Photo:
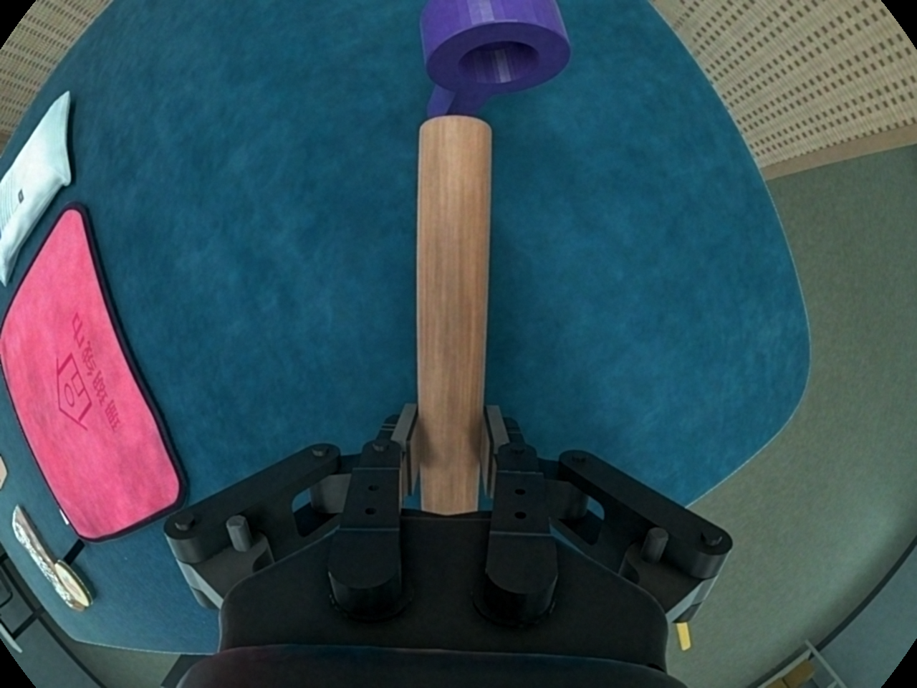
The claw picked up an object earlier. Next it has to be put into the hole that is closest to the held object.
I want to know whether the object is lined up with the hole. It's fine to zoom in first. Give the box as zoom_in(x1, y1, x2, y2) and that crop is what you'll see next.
zoom_in(230, 0, 620, 390)
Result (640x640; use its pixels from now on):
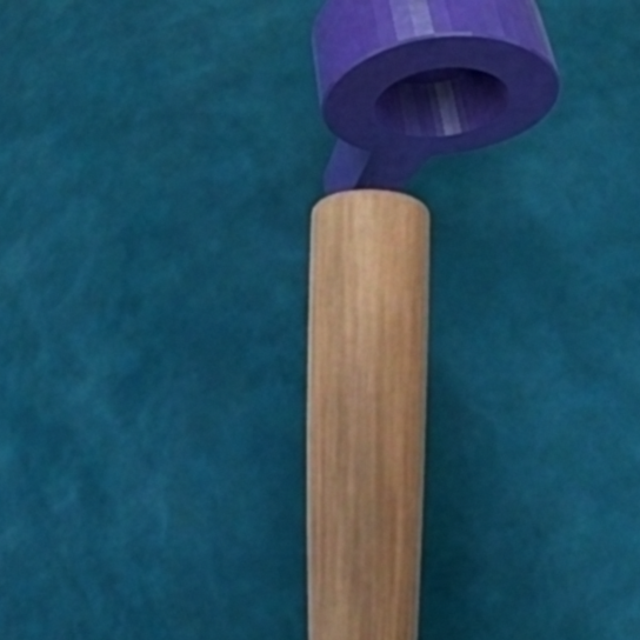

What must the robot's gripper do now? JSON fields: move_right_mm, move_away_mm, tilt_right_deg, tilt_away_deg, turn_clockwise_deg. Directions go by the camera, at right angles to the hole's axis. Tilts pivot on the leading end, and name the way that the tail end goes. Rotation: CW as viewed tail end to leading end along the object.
{"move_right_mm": 18.9, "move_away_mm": 0.3, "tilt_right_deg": 9, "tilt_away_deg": -5, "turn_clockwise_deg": 0}
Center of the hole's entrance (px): [442, 104]
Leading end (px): [370, 204]
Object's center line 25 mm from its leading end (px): [368, 315]

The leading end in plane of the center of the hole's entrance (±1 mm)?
No
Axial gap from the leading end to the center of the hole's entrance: 2.35 cm
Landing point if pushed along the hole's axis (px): [357, 116]
